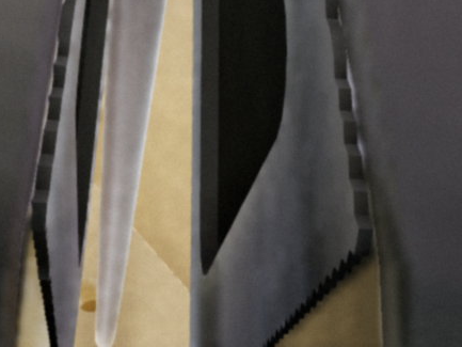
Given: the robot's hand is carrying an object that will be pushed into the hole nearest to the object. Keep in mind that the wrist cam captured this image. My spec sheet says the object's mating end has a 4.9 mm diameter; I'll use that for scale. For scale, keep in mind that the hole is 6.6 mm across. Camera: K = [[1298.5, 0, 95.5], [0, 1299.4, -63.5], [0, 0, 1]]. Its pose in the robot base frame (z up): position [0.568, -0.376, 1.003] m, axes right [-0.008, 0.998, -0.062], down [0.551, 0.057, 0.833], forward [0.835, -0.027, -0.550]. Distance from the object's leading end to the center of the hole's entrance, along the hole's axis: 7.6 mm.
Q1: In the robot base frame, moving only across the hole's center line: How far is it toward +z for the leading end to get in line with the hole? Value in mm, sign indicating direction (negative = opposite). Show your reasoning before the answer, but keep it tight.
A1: Move to the right ≈ -2.6 mm, along [-0.01, 1.00, -0.06]
Move toward the bottom of the picture ≈ -9.3 mm, along [0.20, 0.06, 0.98]
z: -2.6 × -0.06 + -9.3 × 0.98 = -9.0 mm
Answer: -9.0
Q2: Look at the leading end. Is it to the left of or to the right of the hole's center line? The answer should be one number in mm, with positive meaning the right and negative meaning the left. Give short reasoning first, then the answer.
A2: Leading end at (104, 340), hole at (91, 295)
Gap along the axis ≈ 7.6 mm
Pushed straight in, it lands at (104, 343)
Its miss has a component of 13.3 px to the right
Scale that way ≈ 5.04 px/mm
Offset = 13.3 / 5.04 = 2.6 mm
Answer: 2.6
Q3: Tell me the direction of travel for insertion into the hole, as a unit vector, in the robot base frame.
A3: [0.98, 0.00, -0.20]
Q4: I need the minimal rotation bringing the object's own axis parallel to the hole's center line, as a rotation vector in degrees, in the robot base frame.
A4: [0, 14, 1]
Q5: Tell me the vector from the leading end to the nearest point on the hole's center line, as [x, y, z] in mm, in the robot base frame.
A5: [-1.8, -3.2, -8.9]
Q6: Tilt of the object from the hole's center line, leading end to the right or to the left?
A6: Left
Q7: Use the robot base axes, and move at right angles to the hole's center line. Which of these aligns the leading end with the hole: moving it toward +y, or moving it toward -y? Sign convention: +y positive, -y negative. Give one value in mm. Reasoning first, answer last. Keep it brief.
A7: Move to the right ≈ -2.6 mm, along [-0.01, 1.00, -0.06]
Move toward the bottom of the picture ≈ -9.3 mm, along [0.20, 0.06, 0.98]
y: -2.6 × 1.0 + -9.3 × 0.06 = -3.2 mm
Answer: -3.2
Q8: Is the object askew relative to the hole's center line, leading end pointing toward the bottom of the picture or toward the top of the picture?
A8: Down
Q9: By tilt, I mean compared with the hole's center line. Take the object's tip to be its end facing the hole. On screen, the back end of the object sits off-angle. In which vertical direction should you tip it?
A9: Down
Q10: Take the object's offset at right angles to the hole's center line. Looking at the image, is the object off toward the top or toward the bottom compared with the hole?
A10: It's off toward the bottom of the image.
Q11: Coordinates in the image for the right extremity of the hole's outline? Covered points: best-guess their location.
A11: (107, 295)
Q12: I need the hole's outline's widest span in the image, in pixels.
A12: 34 px
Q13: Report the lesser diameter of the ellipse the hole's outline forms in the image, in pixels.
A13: 33 px
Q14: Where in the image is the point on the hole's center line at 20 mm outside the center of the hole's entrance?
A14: (90, 282)
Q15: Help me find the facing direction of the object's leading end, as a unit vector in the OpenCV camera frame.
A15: [-0.03, 0.58, 0.81]
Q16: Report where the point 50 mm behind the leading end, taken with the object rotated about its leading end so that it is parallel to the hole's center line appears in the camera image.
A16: (105, 313)
